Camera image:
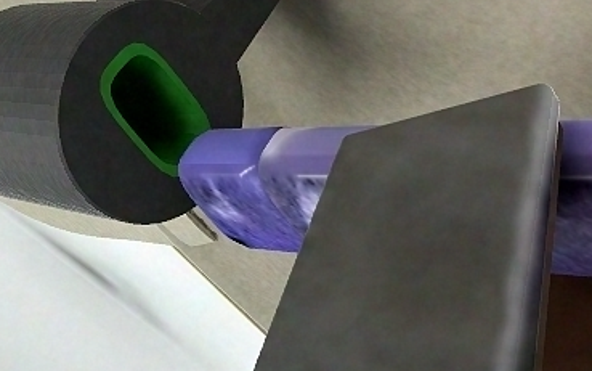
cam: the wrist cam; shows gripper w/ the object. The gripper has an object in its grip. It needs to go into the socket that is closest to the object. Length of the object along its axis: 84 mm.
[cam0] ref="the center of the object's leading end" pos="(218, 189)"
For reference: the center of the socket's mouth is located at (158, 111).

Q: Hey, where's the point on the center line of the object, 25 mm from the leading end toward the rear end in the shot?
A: (336, 192)
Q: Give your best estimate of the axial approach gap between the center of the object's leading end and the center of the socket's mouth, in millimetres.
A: 26.1
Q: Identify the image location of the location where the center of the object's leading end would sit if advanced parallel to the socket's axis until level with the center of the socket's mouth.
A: (123, 174)
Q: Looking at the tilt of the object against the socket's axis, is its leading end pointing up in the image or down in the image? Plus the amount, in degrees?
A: 5 deg down
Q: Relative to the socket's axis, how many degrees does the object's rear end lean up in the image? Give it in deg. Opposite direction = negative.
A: 5
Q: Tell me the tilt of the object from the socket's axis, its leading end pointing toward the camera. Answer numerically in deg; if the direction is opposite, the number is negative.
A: 1
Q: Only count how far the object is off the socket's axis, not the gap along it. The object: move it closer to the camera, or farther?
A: Farther
